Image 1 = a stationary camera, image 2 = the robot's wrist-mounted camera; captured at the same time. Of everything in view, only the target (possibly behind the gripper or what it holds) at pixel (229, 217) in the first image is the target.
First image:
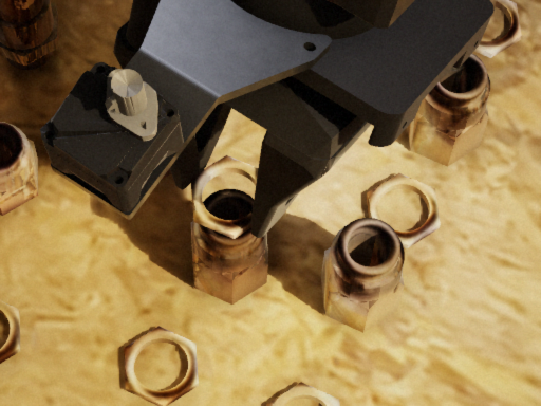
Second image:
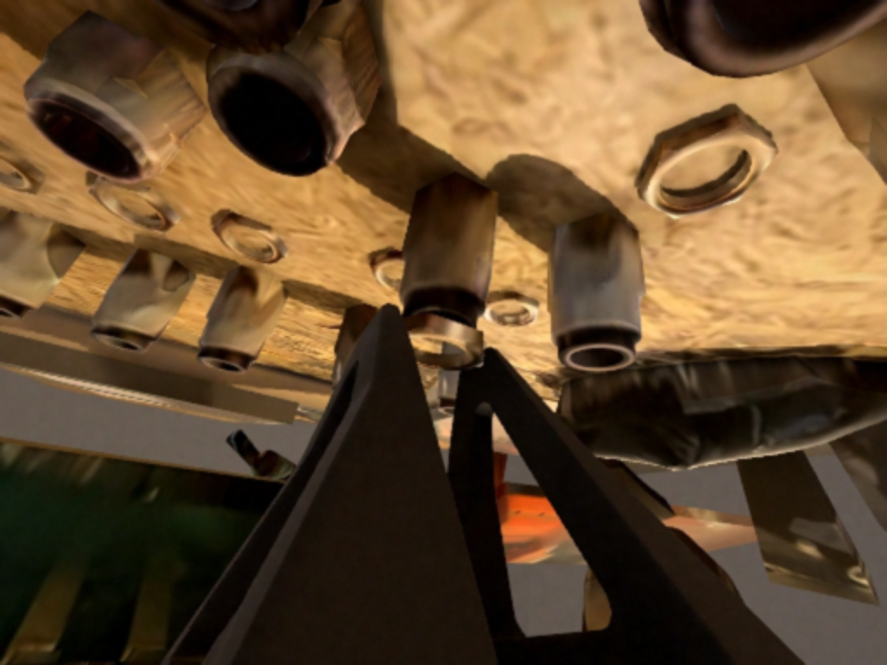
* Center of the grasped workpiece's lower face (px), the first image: (230, 198)
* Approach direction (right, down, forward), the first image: [-0.03, 0.42, 0.91]
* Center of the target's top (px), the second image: (438, 323)
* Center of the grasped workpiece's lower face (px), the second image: (435, 339)
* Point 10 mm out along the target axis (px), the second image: (433, 356)
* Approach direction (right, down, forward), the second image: [0.14, -0.89, 0.43]
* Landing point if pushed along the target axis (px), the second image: (439, 317)
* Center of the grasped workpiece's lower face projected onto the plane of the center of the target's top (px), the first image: (230, 206)

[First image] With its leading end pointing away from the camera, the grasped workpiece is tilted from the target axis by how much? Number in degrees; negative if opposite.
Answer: 1

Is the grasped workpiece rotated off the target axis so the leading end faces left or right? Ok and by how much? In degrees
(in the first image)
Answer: Right, 1°

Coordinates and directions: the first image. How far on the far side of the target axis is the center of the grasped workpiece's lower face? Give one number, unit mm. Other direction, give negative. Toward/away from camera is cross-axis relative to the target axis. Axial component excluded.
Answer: 4
